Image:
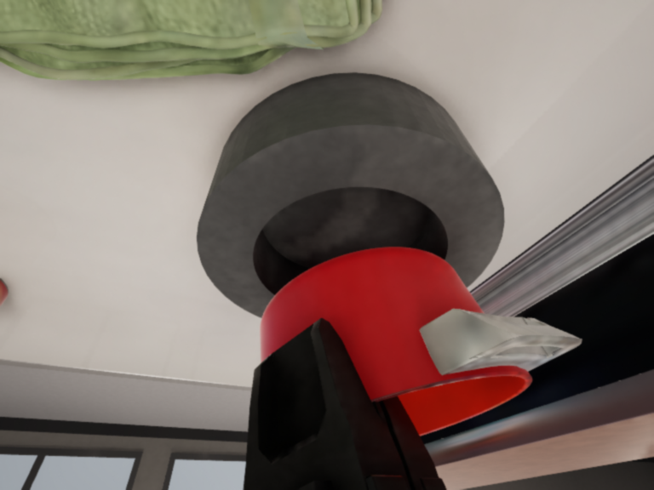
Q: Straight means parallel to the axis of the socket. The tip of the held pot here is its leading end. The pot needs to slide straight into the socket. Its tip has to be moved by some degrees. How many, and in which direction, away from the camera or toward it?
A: 4 degrees, away from the camera.

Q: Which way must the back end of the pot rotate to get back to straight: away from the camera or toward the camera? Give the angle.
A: Toward the camera, 4°

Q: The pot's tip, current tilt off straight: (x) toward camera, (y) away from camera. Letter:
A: x

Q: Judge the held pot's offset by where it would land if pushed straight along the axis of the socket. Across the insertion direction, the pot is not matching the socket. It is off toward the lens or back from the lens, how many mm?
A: Back from the lens, 4.5 mm.

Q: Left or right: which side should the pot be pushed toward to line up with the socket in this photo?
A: left

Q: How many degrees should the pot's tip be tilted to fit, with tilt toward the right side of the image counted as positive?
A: 10°

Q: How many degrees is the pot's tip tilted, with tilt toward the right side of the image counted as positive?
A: -10°
